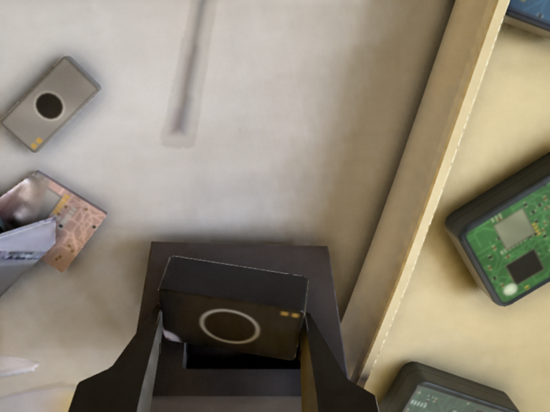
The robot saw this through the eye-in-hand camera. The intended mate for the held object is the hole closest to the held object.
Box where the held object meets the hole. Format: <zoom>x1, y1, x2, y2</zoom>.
<zoom>80, 92, 400, 412</zoom>
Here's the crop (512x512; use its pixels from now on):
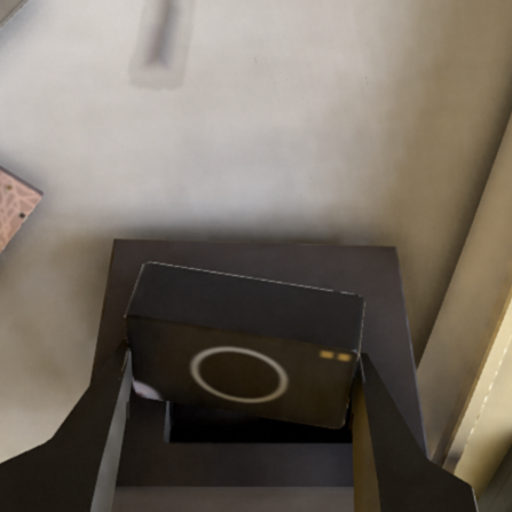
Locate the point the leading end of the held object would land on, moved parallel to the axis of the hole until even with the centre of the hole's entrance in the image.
(242, 410)
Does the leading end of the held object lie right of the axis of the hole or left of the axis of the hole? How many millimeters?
4.9 mm left
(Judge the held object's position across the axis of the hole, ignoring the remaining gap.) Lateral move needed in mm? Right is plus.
4.9 mm
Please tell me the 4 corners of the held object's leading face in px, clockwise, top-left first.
(150, 344), (349, 376), (342, 431), (132, 397)
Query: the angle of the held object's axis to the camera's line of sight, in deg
31
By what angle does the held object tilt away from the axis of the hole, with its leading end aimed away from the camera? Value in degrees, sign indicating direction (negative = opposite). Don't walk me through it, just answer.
1
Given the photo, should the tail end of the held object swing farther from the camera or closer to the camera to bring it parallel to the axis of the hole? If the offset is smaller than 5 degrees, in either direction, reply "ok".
ok
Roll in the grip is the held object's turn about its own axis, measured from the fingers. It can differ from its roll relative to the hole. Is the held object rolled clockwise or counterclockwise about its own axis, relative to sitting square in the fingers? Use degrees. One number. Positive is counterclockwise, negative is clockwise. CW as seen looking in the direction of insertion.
-8
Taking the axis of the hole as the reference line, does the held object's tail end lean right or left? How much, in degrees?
0 degrees
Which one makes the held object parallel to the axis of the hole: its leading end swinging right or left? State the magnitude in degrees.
0 degrees
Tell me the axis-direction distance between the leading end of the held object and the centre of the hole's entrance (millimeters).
7.7
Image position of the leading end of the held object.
(243, 386)
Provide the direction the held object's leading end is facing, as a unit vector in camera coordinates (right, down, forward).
[-0.08, 0.70, 0.71]
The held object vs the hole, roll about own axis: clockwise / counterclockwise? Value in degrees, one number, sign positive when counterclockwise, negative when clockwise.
-10
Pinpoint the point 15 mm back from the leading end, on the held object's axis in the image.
(246, 336)
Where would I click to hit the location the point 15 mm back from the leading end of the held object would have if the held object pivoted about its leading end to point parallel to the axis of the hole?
(246, 335)
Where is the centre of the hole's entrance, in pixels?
(269, 413)
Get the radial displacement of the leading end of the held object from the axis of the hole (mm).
4.9
